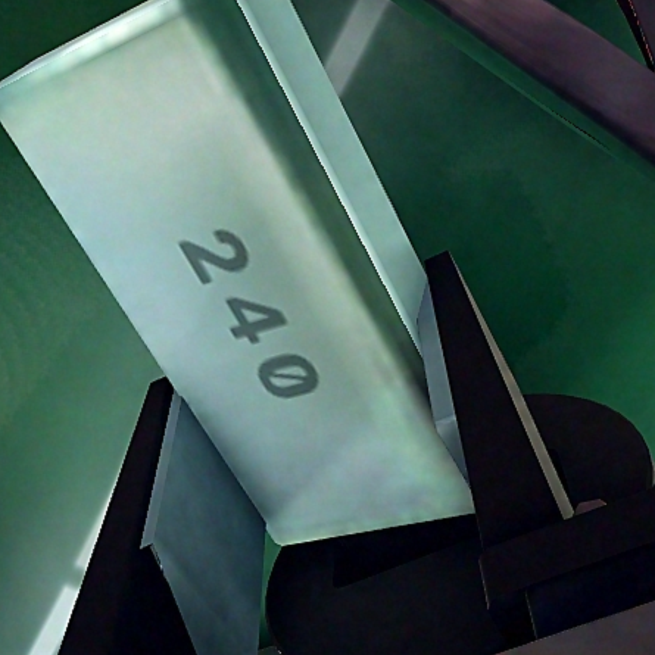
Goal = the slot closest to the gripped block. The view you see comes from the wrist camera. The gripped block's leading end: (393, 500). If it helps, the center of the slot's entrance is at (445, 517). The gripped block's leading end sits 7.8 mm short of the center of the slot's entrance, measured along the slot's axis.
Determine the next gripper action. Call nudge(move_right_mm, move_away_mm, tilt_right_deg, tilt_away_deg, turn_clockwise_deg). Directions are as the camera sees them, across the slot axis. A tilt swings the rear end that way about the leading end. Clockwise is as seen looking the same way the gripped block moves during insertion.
nudge(6.4, -0.3, 0, 4, -16)

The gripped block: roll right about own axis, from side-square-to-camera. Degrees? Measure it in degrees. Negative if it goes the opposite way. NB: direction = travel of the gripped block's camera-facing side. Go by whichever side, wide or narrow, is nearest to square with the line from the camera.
-32.0

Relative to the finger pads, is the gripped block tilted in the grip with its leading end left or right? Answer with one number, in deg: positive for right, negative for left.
-0.7

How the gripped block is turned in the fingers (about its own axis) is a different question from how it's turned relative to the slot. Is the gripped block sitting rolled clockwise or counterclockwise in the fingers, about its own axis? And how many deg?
15.4 degrees clockwise
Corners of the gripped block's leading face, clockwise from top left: (301, 490), (515, 448), (504, 513), (275, 551)
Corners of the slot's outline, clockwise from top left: (336, 532), (555, 445), (572, 499), (331, 591)
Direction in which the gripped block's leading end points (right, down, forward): [0.45, 0.81, 0.38]
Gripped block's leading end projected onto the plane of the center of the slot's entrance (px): (412, 535)
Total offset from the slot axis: 6 mm
